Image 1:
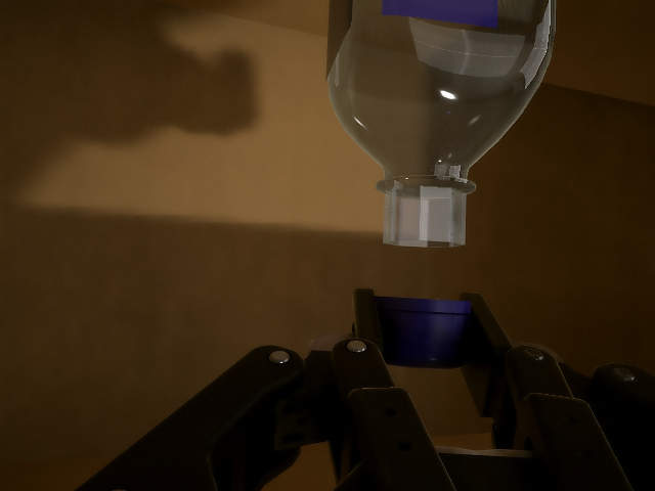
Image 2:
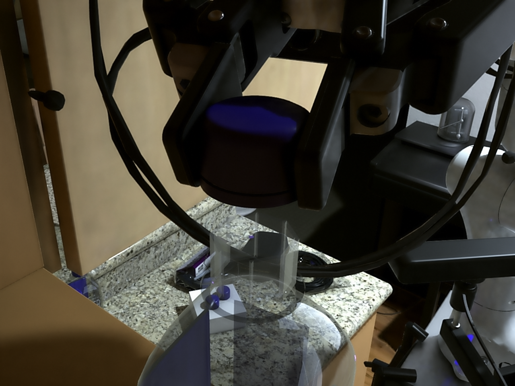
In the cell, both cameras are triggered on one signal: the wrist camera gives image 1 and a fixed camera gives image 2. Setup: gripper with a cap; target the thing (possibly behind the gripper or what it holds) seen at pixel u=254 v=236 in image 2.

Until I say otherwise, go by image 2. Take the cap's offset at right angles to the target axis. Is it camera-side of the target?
No.
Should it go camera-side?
Yes.
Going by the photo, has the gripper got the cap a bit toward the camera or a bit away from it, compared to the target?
A bit away from the camera, 2 mm.
